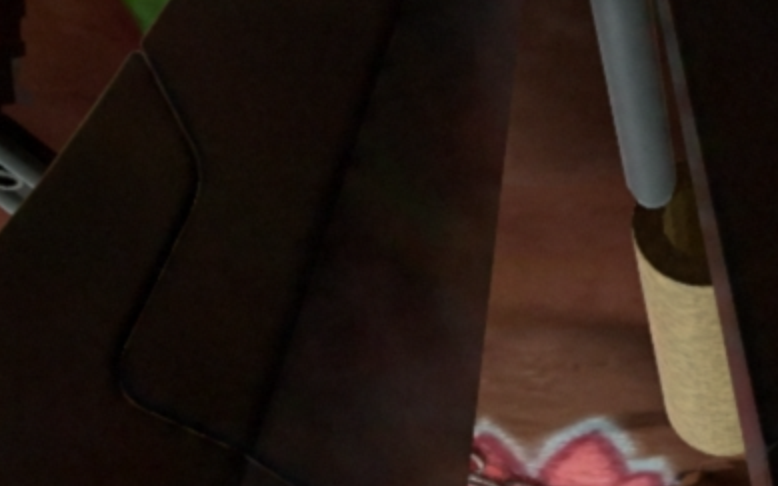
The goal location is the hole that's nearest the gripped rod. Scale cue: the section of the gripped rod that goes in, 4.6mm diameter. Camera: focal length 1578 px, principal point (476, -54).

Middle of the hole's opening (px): (702, 221)
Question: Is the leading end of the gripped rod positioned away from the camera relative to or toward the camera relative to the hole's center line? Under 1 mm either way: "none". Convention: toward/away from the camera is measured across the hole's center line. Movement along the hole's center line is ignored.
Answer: Toward
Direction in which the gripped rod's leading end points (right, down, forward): [0.17, 0.57, 0.80]
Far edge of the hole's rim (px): (697, 185)
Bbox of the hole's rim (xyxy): [663, 186, 743, 256]
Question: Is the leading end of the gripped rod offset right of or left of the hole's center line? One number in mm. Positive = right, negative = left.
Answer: -4
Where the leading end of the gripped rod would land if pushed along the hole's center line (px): (669, 290)
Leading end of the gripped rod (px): (654, 198)
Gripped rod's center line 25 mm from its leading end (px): (631, 58)
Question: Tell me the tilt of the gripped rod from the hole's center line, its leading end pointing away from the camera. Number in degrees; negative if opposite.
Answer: 0
